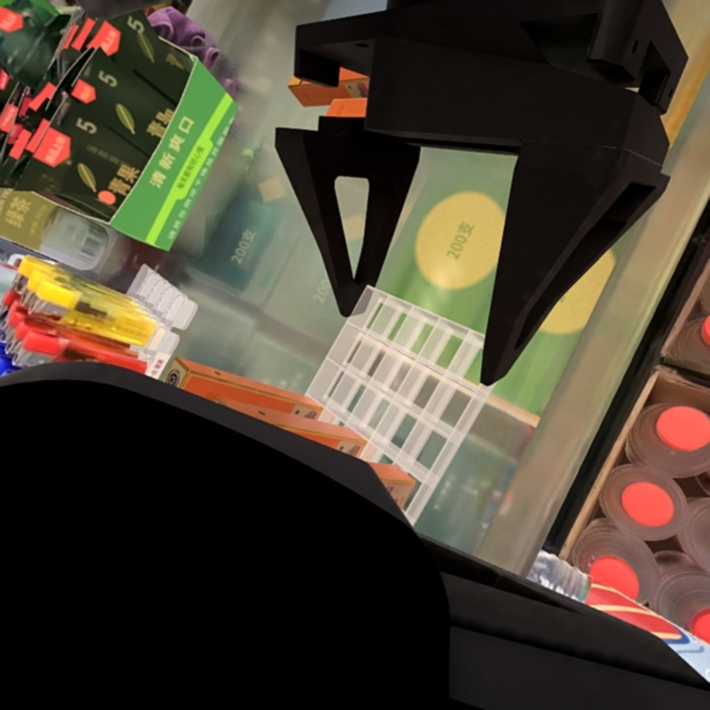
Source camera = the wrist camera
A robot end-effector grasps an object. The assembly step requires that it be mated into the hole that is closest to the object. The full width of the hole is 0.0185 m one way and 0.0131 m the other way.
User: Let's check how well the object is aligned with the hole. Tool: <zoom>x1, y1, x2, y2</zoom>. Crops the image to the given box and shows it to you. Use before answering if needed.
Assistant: <zoom>350, 440, 470, 560</zoom>
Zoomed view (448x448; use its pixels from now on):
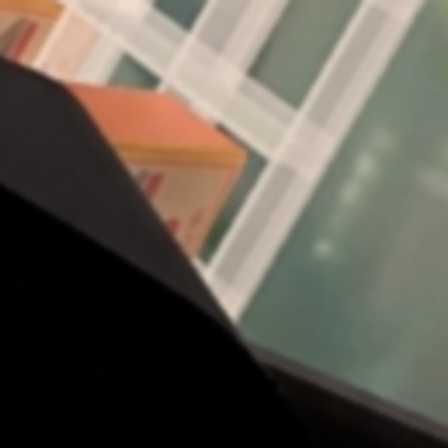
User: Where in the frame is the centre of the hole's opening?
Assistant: [171, 200]
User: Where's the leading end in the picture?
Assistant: [169, 197]
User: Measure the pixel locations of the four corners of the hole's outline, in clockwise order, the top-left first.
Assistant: [167, 84], [269, 160], [174, 322], [78, 238]
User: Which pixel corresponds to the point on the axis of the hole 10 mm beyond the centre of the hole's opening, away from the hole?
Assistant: [124, 200]
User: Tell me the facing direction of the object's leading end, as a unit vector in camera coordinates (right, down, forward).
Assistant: [0.61, 0.27, 0.74]
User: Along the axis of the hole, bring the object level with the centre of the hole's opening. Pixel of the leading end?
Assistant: [173, 197]
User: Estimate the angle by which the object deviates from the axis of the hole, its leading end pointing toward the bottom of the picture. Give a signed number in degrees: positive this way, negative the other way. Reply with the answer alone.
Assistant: 1
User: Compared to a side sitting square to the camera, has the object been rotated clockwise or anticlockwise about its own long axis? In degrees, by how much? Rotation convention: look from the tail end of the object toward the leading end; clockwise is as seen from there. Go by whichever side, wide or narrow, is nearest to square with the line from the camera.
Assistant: Clockwise, 33°
